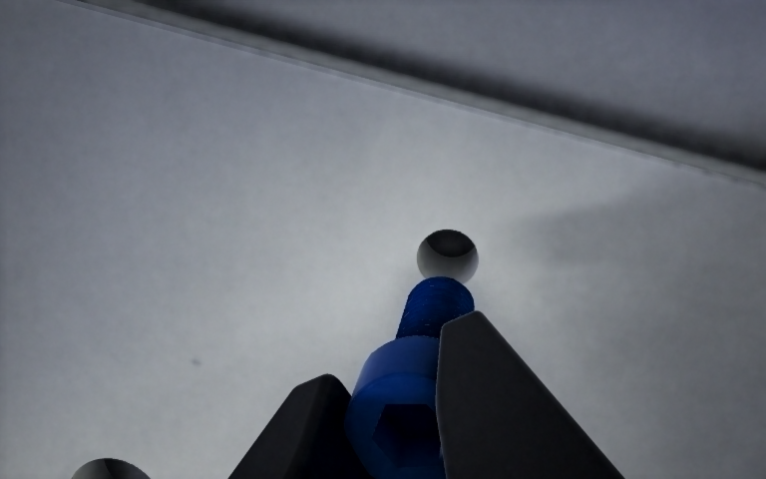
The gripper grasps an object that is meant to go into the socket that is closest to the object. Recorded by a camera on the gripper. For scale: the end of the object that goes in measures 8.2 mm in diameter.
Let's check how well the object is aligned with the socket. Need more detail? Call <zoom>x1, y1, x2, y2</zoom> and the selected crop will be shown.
<zoom>320, 170, 620, 470</zoom>
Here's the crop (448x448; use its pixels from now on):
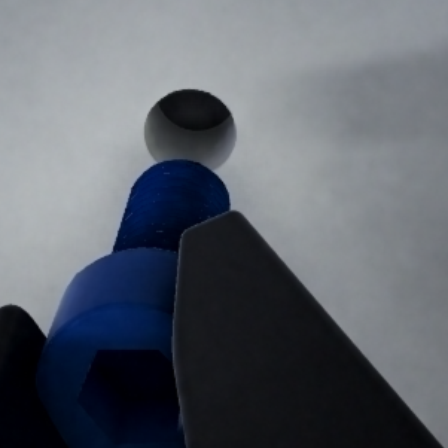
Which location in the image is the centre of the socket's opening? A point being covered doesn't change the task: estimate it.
(190, 133)
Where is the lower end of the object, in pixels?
(180, 202)
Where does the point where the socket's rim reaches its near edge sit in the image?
(196, 90)
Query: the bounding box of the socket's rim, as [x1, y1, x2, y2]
[145, 90, 235, 175]
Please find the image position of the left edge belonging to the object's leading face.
(130, 193)
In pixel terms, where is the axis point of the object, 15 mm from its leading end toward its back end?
(160, 291)
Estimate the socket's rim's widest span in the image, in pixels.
91
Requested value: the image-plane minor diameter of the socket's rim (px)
84
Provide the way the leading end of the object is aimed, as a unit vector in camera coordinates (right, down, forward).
[0.16, -0.36, 0.92]
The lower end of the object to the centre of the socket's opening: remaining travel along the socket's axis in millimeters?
22.1 mm
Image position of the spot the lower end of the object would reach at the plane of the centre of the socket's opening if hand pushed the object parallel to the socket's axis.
(193, 118)
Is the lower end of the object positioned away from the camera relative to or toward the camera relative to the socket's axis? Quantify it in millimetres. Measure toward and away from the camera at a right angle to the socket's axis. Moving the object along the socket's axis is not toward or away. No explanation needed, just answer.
1.6 mm toward
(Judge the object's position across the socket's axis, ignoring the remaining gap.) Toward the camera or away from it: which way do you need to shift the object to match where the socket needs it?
Away
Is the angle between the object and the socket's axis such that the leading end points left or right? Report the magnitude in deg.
2 deg right
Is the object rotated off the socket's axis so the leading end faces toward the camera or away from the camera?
Toward
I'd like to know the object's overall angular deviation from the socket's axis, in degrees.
4
